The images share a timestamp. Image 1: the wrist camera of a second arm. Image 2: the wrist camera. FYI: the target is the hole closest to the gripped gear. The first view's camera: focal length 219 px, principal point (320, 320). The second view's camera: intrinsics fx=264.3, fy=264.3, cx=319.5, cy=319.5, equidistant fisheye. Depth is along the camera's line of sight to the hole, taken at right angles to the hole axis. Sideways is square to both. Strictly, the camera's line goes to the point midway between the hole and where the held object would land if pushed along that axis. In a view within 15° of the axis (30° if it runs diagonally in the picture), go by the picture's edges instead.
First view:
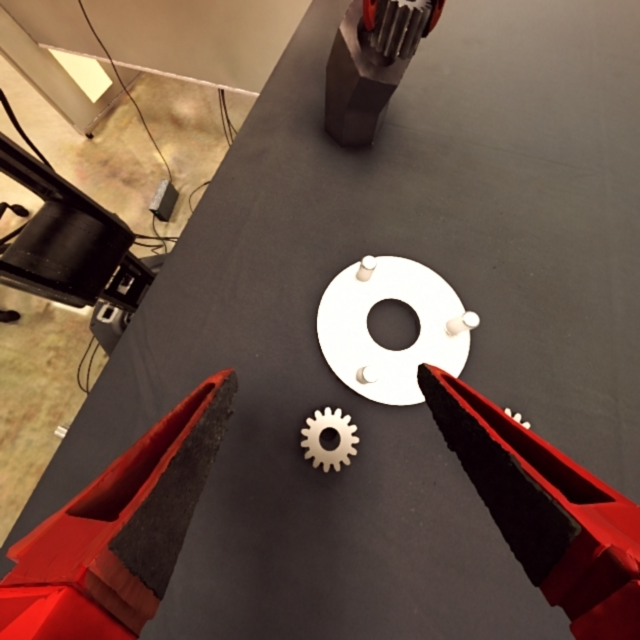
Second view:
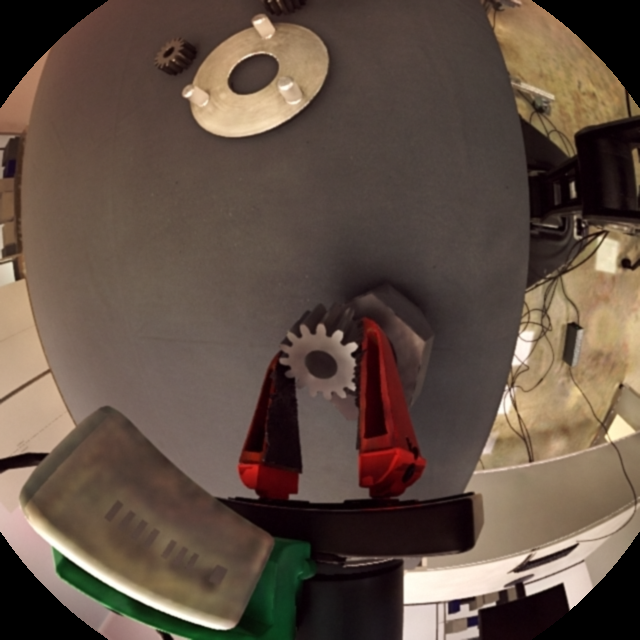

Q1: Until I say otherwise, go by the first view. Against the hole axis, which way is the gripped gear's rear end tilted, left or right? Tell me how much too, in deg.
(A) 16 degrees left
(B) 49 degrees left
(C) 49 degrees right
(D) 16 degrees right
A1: A
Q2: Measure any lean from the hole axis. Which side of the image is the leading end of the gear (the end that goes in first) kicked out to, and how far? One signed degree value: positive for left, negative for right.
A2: -16°
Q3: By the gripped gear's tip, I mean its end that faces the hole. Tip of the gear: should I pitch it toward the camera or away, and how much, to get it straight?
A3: Away, 19°
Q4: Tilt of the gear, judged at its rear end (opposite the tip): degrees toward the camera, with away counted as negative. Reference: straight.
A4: -19°
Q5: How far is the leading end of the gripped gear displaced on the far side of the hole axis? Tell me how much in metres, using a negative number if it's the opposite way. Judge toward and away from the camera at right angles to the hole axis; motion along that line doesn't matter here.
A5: -0.012
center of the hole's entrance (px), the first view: (378, 39)
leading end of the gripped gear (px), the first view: (391, 46)
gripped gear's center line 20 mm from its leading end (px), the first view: (403, 8)
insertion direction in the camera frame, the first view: [-0.29, -0.08, 0.96]
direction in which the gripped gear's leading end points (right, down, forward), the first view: [-0.15, 0.33, 0.93]
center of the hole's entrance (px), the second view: (359, 361)
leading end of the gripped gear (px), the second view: (334, 339)
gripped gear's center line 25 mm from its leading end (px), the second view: (320, 364)
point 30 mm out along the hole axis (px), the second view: (333, 373)
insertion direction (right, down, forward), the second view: [0.54, -0.05, 0.84]
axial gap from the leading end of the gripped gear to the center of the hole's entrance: 0.012 m
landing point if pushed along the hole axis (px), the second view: (344, 336)
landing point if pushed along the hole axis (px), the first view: (383, 60)
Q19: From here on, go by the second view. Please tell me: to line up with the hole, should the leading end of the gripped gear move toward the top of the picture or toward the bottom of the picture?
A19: down
